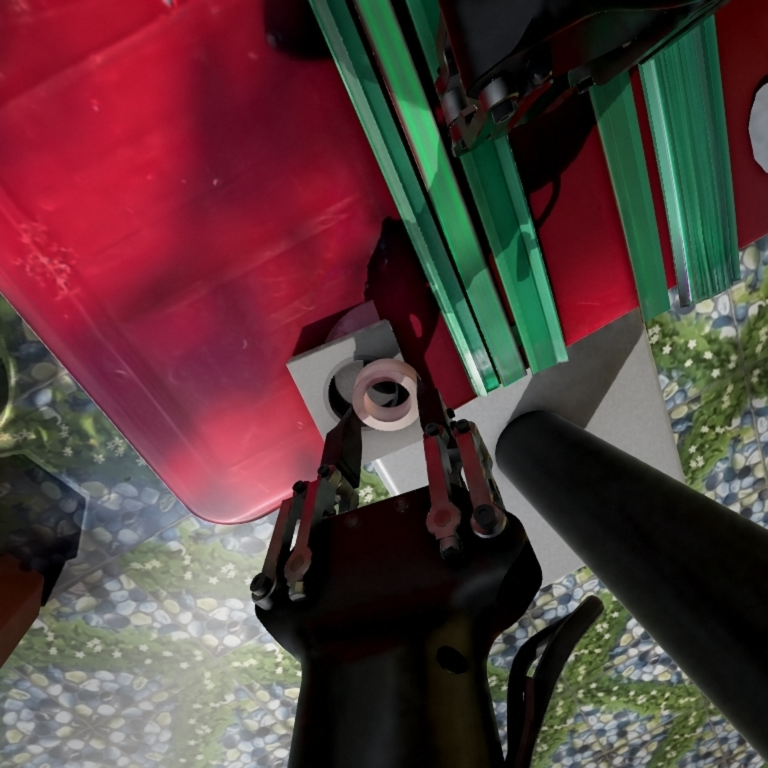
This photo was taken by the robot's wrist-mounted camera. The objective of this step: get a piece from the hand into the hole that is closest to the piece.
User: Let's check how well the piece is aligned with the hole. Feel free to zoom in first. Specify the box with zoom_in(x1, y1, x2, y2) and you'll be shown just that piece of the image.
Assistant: zoom_in(310, 280, 500, 470)
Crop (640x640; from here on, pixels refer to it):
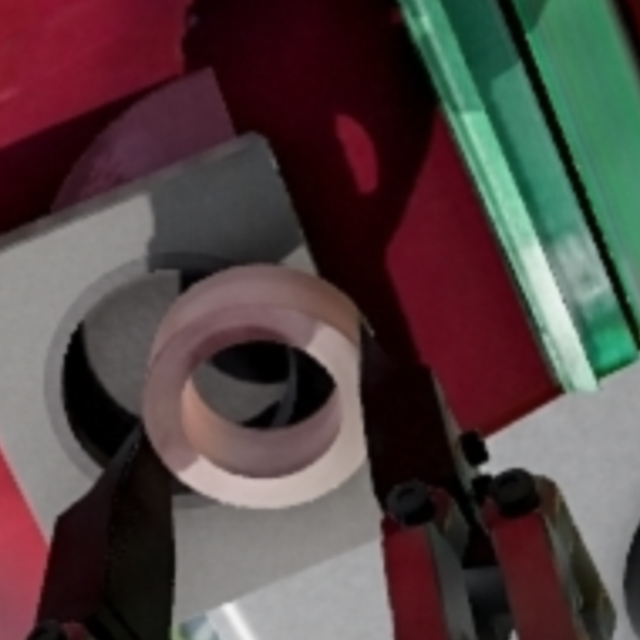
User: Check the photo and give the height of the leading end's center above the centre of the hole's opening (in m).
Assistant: 0.0068
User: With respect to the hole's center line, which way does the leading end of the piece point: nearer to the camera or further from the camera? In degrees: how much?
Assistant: 10 deg nearer
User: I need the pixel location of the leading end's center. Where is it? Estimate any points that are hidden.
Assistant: (263, 365)
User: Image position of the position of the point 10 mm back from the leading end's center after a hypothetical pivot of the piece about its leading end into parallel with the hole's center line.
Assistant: (271, 380)
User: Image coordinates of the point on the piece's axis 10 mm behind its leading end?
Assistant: (262, 392)
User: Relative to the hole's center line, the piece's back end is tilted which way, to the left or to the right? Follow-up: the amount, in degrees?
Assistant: 13 deg left
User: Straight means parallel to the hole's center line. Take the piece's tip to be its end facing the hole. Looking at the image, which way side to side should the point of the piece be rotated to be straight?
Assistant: Left
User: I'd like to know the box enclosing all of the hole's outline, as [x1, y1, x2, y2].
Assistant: [60, 268, 296, 494]
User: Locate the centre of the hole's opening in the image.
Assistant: (180, 384)
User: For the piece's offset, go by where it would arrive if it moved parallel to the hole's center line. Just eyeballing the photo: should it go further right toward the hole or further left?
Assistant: It should go further left.
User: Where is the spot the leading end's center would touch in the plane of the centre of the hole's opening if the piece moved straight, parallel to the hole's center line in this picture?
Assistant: (259, 356)
